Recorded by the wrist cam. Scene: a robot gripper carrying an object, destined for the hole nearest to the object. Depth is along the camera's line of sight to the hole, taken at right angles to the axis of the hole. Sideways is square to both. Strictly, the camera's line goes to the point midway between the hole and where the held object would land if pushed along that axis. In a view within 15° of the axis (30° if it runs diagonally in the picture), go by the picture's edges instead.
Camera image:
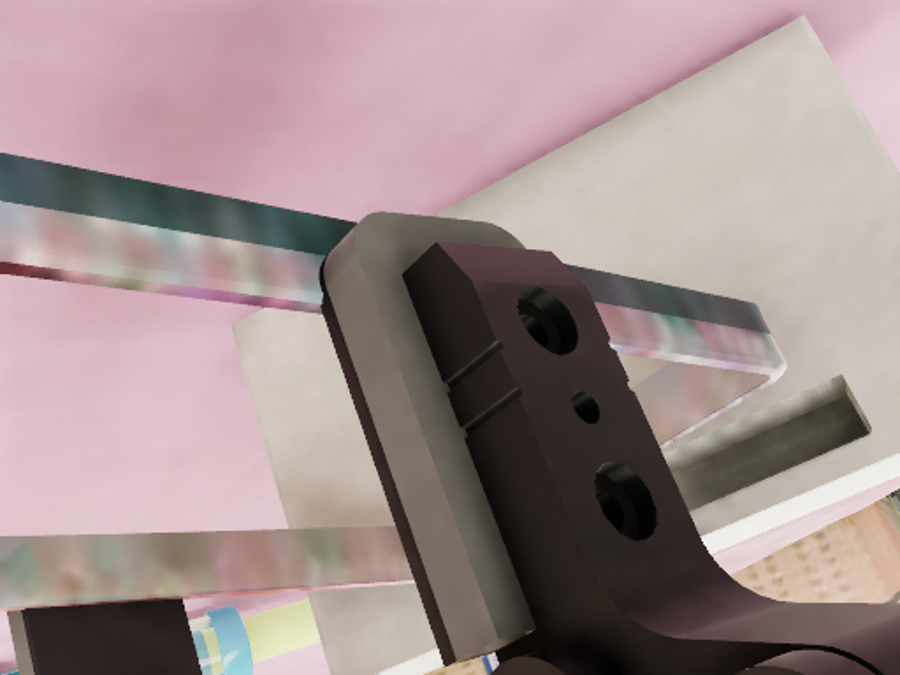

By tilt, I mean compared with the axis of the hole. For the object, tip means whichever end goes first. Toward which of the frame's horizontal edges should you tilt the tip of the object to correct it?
Toward the bottom edge
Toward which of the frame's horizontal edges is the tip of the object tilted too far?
Toward the top edge
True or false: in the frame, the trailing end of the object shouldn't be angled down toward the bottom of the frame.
True
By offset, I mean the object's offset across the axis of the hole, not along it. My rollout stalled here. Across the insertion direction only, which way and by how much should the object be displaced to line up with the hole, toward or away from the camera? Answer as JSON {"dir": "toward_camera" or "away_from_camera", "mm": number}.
{"dir": "toward_camera", "mm": 4.3}
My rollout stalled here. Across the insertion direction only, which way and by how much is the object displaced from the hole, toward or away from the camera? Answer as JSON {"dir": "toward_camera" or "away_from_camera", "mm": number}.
{"dir": "away_from_camera", "mm": 4.3}
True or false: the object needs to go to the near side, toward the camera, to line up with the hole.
True
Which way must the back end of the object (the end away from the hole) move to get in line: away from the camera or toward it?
Toward it
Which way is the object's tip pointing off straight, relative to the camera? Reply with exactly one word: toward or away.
toward
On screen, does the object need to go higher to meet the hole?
No
